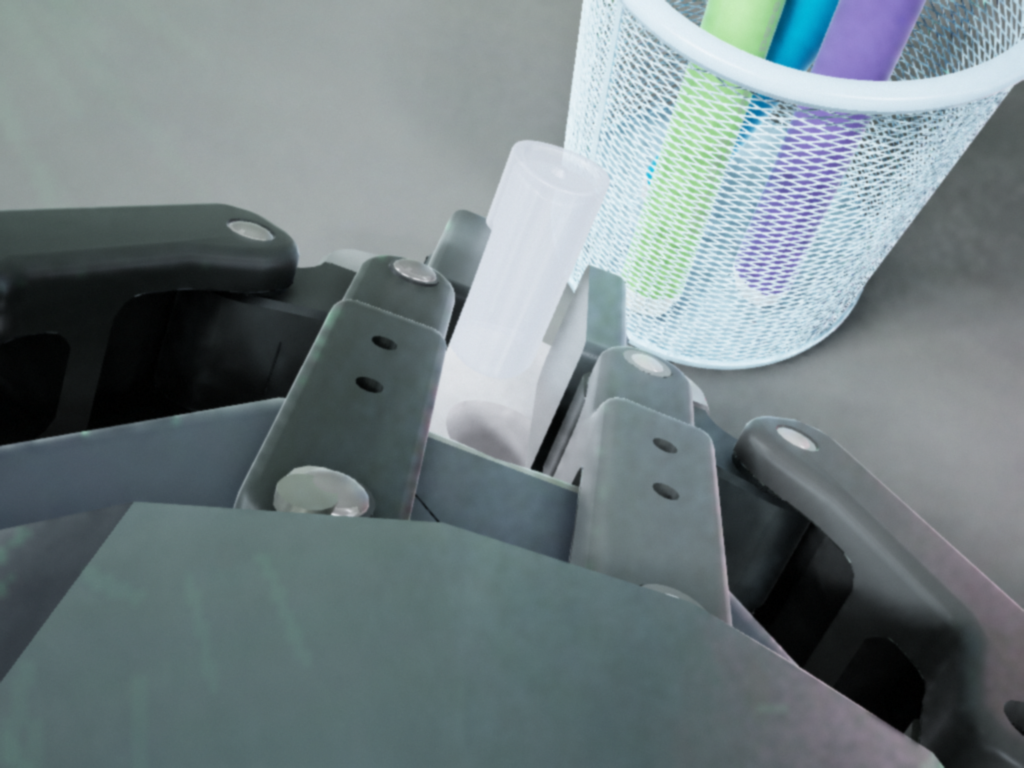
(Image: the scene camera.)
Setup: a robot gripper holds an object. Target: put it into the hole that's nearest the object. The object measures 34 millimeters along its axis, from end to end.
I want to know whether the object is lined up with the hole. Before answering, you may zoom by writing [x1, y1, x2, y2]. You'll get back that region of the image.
[160, 0, 720, 560]
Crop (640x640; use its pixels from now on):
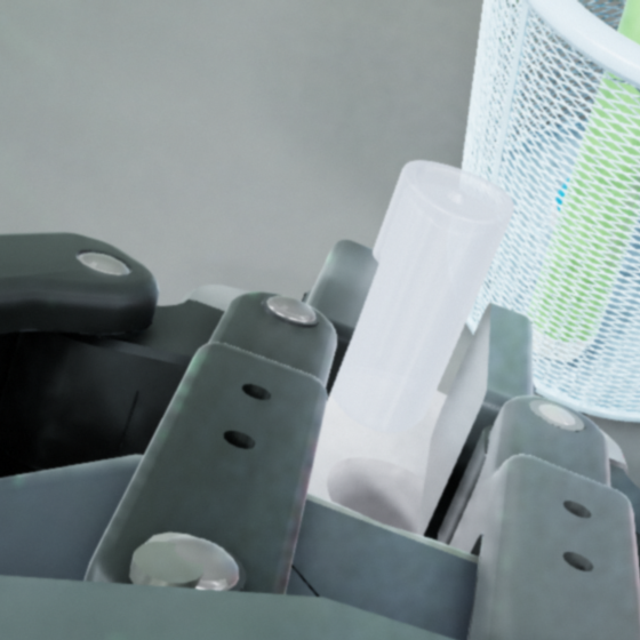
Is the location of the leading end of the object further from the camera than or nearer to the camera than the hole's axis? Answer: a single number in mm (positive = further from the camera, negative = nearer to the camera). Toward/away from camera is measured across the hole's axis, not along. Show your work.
Leading end at [376, 399], hole at [381, 499]
Gap along the axis ≈ 16.2 mm
Pushed straight in, it lands at [344, 473]
Its miss has a component of 8.7 px further from the camera
Scale that way ≈ 4.6 px/mm
Offset = 8.7 / 4.6 = 1.9 mm
Answer: 1.9
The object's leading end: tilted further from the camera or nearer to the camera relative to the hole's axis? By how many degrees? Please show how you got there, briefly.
If it were straight, the object would be seen about 50° from end-on
It's seen about 58° from end-on
Its tail end leans 58 - 50 = 8° further from the camera, so its leading end points nearer to the camera
Answer: nearer, 8°
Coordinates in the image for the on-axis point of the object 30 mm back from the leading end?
[448, 218]
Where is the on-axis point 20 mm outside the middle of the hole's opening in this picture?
[424, 407]
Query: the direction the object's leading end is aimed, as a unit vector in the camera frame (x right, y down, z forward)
[-0.32, 0.77, 0.55]
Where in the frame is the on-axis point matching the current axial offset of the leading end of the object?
[416, 426]
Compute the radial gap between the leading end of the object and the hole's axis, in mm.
7.0 mm
